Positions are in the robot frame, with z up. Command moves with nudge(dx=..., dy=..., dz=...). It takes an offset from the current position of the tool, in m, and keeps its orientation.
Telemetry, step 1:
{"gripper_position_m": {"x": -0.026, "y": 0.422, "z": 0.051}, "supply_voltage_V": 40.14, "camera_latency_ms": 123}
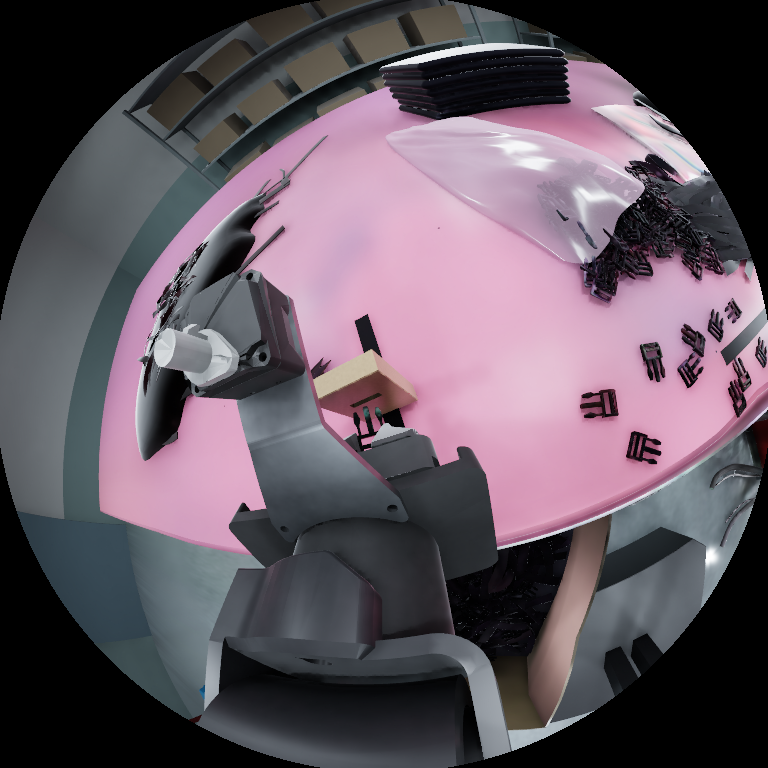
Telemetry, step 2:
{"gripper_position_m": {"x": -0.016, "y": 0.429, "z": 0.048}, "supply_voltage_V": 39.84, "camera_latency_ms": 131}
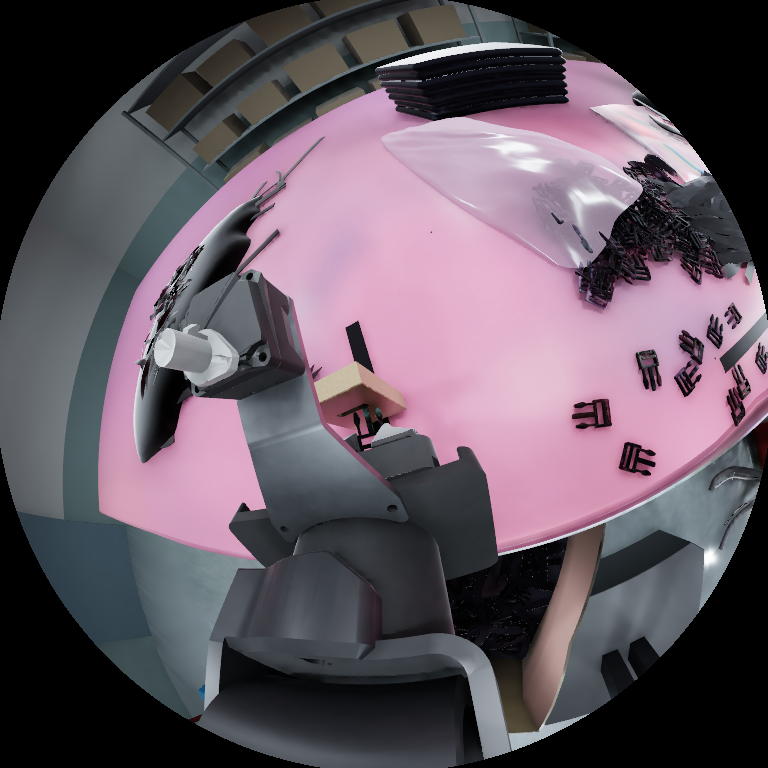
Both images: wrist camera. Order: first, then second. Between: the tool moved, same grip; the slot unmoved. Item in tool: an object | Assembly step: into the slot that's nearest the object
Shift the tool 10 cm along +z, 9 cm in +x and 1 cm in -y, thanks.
nudge(dx=0.090, dy=-0.010, dz=0.100)
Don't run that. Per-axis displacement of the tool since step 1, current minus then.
{"x": 0.010, "y": 0.007, "z": -0.003}
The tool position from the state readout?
{"x": -0.016, "y": 0.429, "z": 0.048}
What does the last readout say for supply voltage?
39.84 V
